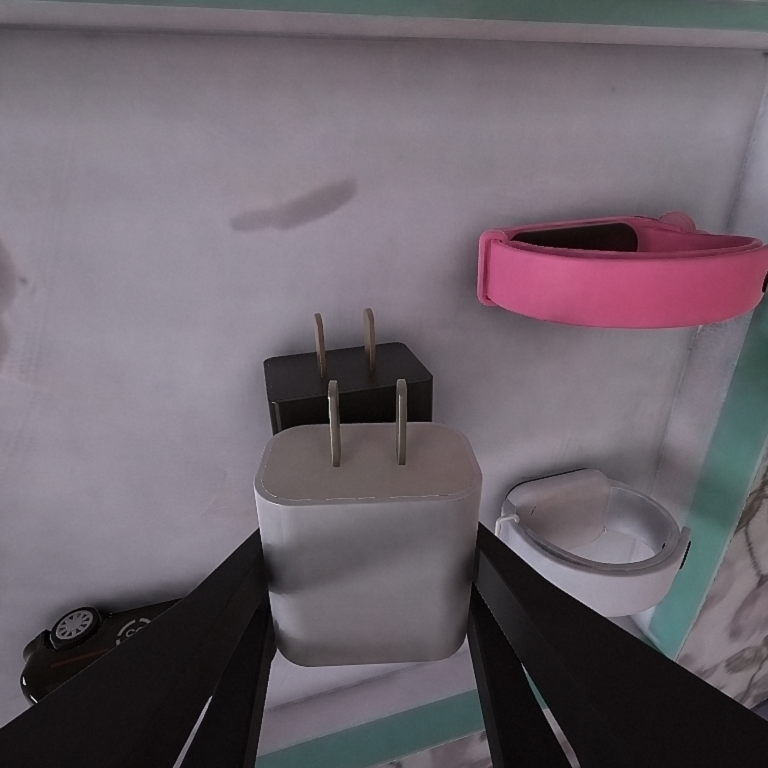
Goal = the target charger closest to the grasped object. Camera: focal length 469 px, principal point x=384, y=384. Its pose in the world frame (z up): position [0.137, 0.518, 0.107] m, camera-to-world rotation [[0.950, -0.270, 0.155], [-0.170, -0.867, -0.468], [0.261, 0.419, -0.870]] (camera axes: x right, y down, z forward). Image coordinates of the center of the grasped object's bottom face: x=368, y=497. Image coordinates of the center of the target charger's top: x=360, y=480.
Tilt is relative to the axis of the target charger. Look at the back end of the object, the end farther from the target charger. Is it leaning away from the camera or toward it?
Toward it
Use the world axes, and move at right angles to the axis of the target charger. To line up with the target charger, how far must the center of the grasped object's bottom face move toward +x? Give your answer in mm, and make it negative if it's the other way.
0
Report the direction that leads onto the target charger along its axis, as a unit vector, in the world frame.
[0.00, 0.00, -1.00]
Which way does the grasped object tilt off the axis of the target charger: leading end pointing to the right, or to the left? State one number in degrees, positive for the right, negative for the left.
+12
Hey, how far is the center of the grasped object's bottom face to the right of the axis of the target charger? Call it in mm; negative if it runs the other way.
0
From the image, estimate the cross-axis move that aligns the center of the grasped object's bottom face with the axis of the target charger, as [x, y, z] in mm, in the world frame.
[-0.4, -0.2, 0.0]
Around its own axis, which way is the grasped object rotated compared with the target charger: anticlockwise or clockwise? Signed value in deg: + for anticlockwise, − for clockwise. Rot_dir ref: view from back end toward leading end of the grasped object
-1
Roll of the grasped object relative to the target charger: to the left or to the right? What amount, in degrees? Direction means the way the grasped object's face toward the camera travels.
Right, 1°
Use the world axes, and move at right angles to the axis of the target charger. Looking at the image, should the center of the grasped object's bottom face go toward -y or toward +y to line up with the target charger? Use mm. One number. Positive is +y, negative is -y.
0
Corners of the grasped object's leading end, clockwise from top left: x=289, y=424, x=444, y=420, x=435, y=559, x=302, y=564
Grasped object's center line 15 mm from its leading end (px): x=370, y=541
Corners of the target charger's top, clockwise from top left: x=271, y=402, x=435, y=380, x=429, y=540, x=294, y=569
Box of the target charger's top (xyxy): [271, 380, 435, 569]
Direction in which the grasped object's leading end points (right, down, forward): [-0.05, -0.42, 0.91]
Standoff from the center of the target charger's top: 8 mm
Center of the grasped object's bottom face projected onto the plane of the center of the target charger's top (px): x=362, y=479
